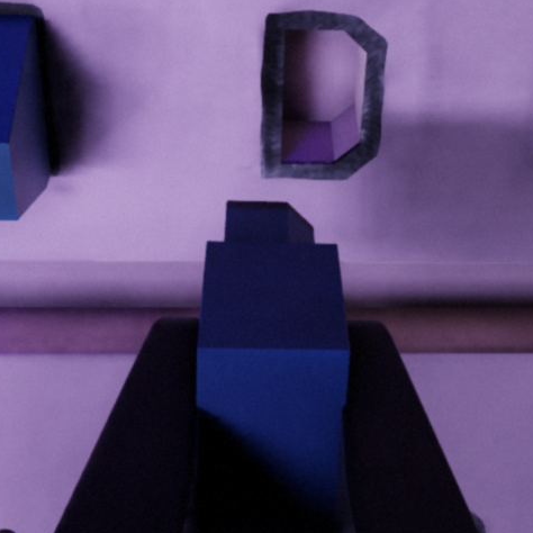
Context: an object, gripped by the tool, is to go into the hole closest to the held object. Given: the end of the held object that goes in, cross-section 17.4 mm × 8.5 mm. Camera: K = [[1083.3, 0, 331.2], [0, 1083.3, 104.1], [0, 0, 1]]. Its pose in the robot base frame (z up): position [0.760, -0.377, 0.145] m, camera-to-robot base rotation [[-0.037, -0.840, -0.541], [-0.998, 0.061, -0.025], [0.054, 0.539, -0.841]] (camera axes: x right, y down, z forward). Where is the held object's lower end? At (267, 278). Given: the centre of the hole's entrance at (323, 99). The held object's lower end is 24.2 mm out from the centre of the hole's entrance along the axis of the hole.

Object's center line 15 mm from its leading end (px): (268, 373)
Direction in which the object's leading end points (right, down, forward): [-0.06, -0.41, 0.91]
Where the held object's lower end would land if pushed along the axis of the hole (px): (266, 140)
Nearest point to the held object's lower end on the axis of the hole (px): (335, 233)
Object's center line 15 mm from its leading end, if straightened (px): (268, 393)
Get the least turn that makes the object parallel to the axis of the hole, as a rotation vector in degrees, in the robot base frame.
[-1, -9, 0]
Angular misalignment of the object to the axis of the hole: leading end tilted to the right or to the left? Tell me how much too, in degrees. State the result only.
0.4 degrees left
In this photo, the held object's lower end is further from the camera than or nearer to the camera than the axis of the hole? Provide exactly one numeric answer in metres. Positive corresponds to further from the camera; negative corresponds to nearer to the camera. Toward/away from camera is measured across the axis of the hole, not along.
0.005
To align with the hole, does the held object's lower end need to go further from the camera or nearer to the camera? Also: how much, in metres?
0.005 m nearer
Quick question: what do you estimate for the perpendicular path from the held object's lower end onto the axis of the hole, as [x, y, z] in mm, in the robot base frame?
[5.2, -6.9, 0.0]
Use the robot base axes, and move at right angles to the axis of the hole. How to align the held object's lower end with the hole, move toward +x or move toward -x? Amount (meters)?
0.005 m +x
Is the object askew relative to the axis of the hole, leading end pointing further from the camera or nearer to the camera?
Further
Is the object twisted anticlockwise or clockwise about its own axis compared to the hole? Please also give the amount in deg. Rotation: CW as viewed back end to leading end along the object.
1.0 degrees clockwise
